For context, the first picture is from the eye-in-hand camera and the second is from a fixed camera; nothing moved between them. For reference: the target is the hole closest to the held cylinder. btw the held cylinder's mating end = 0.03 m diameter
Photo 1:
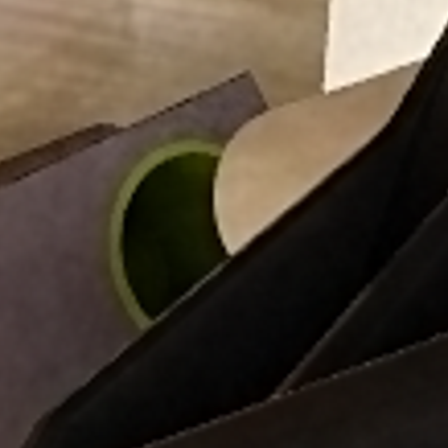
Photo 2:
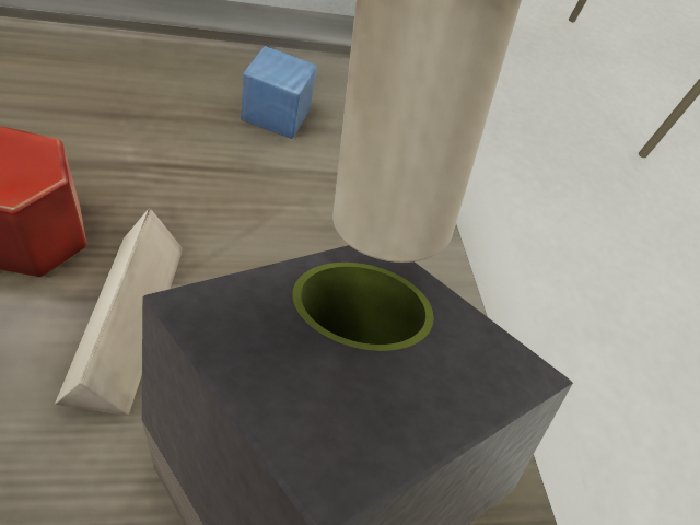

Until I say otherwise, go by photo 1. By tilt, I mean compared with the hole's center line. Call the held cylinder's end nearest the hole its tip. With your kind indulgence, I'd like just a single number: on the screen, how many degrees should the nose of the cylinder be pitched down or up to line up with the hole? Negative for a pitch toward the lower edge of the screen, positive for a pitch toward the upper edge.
-6°
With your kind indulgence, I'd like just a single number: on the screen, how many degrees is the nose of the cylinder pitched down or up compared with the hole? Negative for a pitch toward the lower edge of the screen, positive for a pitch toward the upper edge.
+6°
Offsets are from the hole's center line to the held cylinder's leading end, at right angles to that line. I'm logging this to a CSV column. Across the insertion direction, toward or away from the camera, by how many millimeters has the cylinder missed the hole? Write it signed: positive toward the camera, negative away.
-3.8
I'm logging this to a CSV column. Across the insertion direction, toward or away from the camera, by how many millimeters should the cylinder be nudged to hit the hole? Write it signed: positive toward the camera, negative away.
3.8
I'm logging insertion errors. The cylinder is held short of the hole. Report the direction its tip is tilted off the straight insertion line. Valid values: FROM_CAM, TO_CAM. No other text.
FROM_CAM
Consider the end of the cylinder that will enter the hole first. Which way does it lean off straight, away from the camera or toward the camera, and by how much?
Away from the camera, 10°
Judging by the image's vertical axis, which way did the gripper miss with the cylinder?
Up
